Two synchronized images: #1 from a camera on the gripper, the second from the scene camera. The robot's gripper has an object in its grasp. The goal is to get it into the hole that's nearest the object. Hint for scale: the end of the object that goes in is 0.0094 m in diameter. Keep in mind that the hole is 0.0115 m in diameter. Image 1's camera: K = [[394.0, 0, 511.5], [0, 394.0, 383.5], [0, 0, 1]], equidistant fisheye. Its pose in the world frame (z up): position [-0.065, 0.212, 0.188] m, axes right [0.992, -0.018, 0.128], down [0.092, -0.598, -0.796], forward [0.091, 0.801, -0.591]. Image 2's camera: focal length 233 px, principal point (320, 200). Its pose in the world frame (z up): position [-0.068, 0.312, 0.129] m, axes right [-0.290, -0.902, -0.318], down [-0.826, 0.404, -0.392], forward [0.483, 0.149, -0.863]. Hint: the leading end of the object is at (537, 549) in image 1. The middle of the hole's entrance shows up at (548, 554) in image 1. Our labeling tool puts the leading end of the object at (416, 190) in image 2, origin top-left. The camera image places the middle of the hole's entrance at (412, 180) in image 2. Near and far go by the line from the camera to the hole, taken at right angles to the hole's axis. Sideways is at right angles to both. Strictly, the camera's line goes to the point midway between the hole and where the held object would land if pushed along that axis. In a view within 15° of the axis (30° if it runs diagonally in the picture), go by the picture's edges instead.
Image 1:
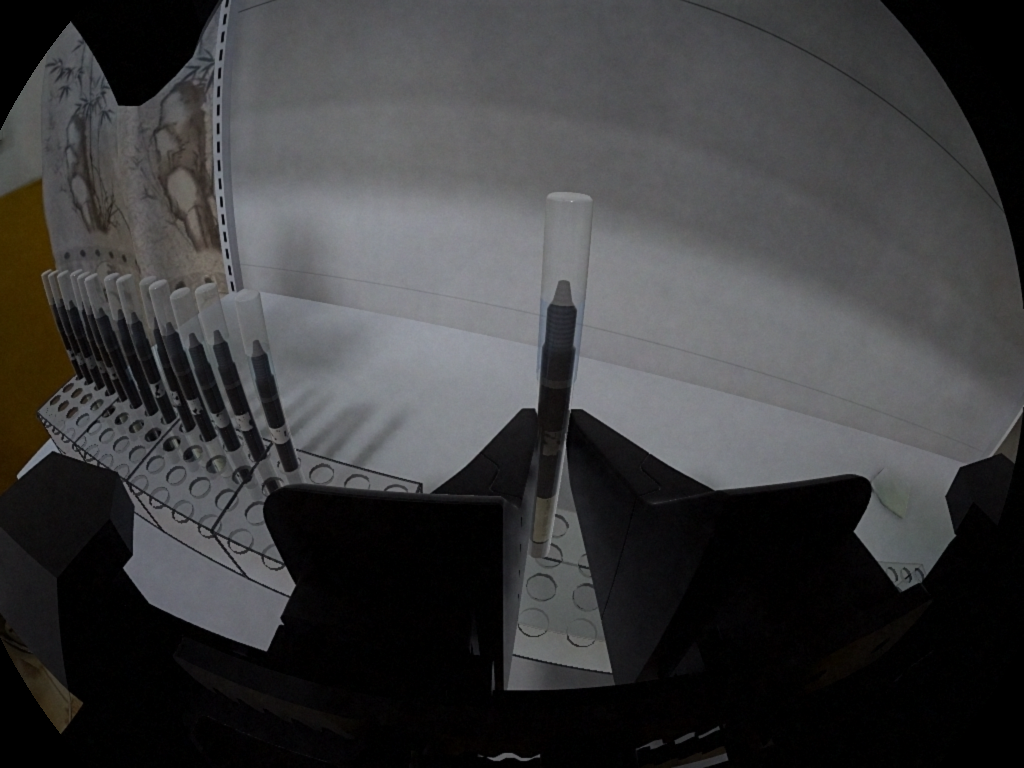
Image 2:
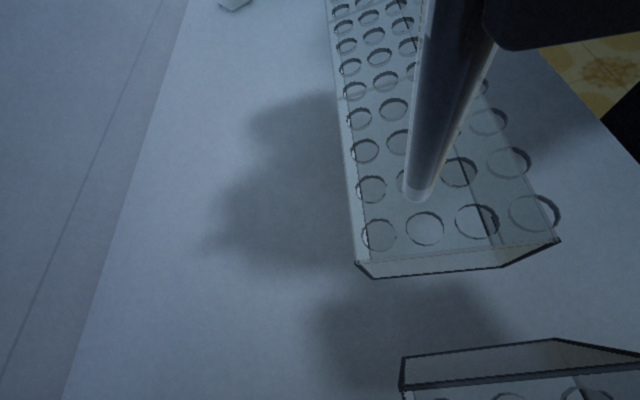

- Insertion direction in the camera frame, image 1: [-0.13, 0.80, 0.59]
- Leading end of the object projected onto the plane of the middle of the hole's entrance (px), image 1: (536, 551)
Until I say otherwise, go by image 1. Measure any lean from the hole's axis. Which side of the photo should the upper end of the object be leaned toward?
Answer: The right.
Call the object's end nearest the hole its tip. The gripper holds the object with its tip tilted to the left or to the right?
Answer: The tip is tilted to the right.
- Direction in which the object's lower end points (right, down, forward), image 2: [0.29, 0.29, 0.91]
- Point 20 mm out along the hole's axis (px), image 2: (413, 149)
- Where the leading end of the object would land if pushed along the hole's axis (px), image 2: (416, 192)
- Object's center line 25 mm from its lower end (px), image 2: (424, 158)
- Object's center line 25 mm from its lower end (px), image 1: (541, 515)
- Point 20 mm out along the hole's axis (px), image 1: (559, 529)
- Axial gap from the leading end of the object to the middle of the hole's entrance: 1.9 mm
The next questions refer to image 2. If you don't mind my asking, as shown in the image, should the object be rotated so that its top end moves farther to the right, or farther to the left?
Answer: Its top end should move 3° farther to the left.
